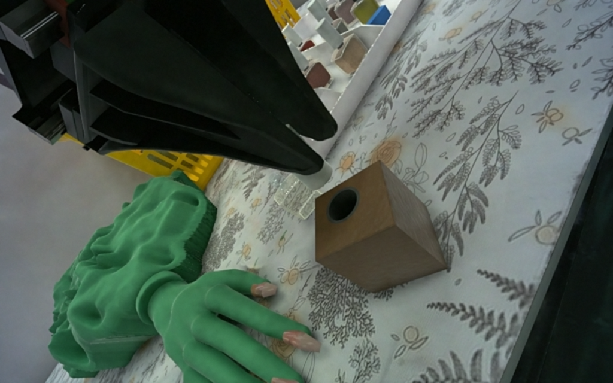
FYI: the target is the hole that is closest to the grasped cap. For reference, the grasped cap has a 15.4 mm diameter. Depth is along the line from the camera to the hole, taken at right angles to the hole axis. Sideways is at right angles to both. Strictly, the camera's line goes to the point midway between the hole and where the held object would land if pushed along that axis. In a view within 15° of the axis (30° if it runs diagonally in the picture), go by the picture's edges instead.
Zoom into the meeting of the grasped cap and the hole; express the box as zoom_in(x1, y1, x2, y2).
zoom_in(290, 140, 390, 240)
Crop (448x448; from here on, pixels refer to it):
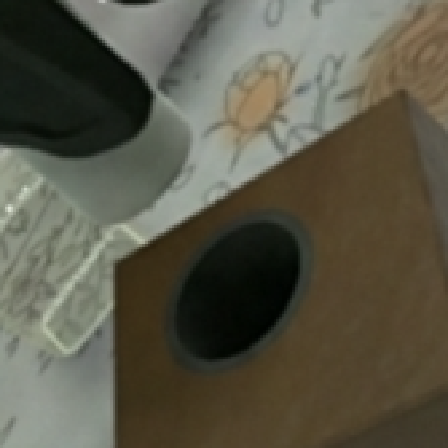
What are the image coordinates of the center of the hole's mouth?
(236, 289)
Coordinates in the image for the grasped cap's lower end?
(142, 173)
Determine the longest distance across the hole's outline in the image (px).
159 px
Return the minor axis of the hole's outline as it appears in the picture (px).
100 px
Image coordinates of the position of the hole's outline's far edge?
(199, 259)
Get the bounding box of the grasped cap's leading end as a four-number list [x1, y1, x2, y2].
[90, 118, 197, 230]
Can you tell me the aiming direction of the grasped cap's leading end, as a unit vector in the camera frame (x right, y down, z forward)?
[0.67, 0.59, 0.45]
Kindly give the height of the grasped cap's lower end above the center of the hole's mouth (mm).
15.8 mm
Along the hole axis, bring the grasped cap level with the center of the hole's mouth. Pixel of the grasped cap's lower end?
(232, 245)
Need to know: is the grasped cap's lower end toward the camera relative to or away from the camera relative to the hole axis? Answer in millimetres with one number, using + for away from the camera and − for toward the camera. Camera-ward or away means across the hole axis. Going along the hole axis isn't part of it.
+5.6
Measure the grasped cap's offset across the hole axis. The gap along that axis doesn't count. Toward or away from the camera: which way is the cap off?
Away from the camera
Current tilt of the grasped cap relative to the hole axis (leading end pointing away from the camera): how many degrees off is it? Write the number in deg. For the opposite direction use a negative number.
-5
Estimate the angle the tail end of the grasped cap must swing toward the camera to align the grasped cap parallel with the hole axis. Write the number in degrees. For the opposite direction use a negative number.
+5
